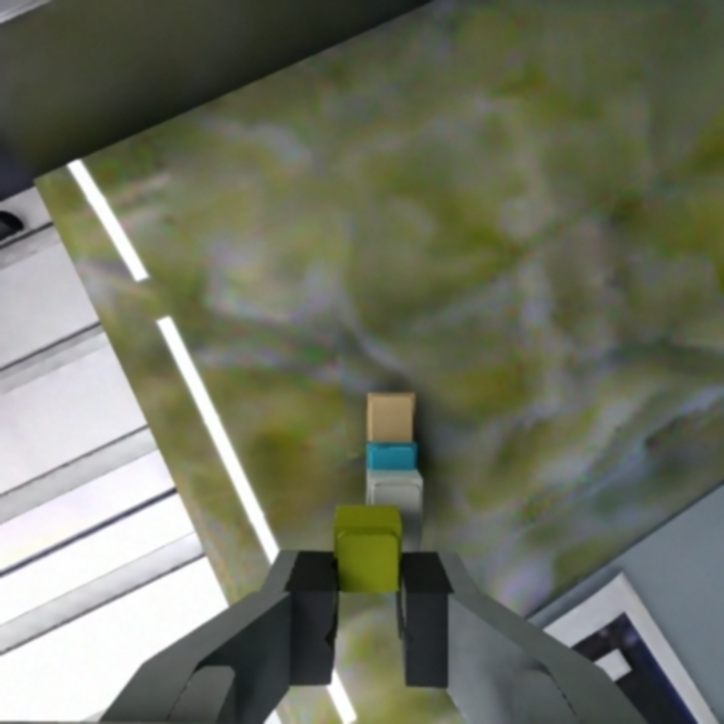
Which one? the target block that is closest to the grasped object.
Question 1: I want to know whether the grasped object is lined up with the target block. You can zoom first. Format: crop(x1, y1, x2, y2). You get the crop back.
crop(250, 430, 430, 610)
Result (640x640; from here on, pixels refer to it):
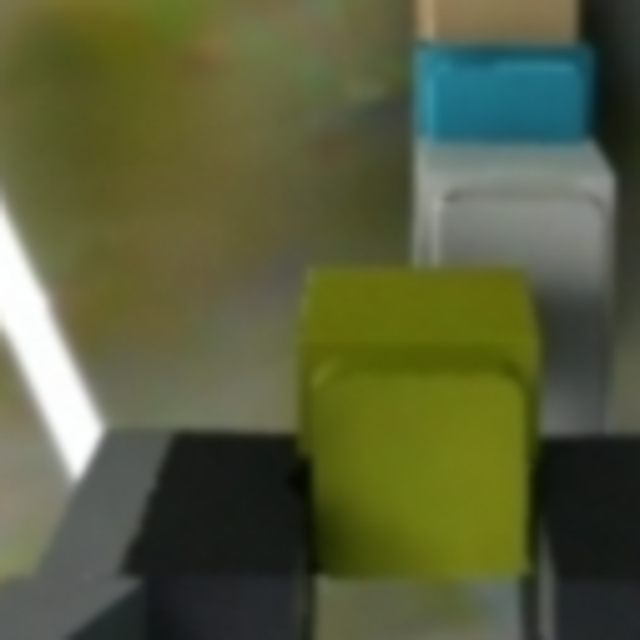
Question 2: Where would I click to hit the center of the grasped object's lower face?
(417, 370)
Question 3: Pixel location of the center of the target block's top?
(519, 335)
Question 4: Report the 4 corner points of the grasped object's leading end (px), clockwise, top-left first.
(309, 266), (524, 265), (524, 473), (311, 474)
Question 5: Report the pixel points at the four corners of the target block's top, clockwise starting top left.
(433, 194), (607, 196), (605, 477), (430, 476)
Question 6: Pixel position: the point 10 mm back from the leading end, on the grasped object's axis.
(419, 463)
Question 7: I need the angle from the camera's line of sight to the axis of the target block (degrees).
26
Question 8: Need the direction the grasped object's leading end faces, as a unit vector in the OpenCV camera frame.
[0.00, -0.05, 1.00]
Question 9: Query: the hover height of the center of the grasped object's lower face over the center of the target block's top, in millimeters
5.5
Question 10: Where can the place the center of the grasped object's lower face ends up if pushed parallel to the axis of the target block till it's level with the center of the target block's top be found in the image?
(415, 334)
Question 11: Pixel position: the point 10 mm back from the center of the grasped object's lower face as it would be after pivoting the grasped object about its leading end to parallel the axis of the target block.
(420, 450)
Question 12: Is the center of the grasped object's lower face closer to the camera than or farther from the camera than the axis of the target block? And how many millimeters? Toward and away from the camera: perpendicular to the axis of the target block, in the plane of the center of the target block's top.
1.2 mm closer
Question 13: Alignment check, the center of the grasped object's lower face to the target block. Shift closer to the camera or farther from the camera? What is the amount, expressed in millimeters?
1.2 mm farther
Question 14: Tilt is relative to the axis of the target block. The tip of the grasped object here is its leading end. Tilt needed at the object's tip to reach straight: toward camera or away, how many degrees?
Away, 5°
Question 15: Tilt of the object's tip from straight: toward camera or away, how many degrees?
Toward, 5°
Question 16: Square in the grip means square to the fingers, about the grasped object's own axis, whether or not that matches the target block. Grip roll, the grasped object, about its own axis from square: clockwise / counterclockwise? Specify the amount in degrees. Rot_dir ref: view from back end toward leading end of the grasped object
1 degree counterclockwise
